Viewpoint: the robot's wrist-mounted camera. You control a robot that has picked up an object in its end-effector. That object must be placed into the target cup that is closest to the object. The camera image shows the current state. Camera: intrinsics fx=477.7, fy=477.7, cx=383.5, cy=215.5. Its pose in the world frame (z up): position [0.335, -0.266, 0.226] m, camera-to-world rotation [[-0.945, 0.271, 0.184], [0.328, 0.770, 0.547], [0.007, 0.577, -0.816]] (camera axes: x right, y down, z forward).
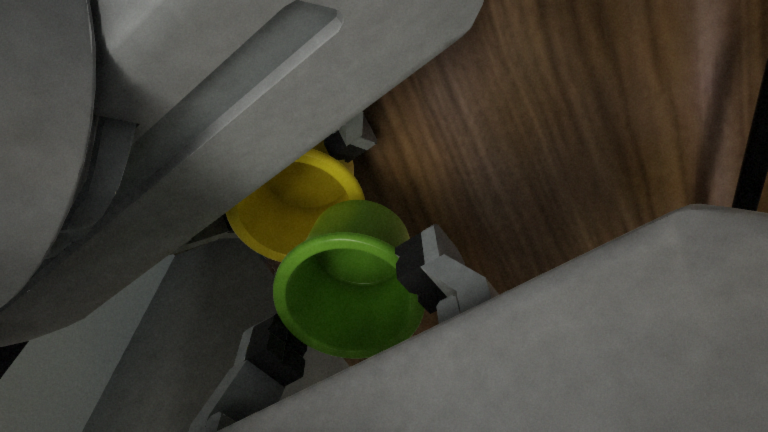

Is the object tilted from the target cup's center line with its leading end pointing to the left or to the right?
Right
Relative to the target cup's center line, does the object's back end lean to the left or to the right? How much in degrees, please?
5 deg left
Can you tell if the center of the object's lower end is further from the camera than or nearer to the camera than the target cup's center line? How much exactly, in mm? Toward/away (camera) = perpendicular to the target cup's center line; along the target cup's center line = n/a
7.4 mm further
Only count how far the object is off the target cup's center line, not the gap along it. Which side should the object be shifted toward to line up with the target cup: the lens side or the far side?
the lens side
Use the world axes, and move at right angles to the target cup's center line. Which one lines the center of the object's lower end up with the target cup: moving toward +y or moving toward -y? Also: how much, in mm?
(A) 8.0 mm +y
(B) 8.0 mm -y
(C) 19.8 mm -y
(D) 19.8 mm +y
C
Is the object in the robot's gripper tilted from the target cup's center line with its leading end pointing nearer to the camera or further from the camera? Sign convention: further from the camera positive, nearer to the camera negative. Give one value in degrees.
6
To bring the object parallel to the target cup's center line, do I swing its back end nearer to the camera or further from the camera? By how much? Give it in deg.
6 deg further
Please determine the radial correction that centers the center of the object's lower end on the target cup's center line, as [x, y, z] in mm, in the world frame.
[19.8, -19.8, 0.0]
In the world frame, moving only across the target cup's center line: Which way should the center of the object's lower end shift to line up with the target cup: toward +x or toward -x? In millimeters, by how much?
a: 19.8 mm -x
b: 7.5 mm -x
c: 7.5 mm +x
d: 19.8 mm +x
d
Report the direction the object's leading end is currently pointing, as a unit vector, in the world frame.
[-0.03, 0.14, -0.99]
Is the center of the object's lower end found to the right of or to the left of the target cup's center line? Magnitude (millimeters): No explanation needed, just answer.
27.0 mm right
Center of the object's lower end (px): (360, 243)
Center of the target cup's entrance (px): (295, 212)
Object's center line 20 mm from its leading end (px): (354, 272)
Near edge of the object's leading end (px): (369, 200)
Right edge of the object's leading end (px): (409, 253)
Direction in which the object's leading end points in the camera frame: [0.07, -0.47, 0.88]
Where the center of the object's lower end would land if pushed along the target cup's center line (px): (360, 237)
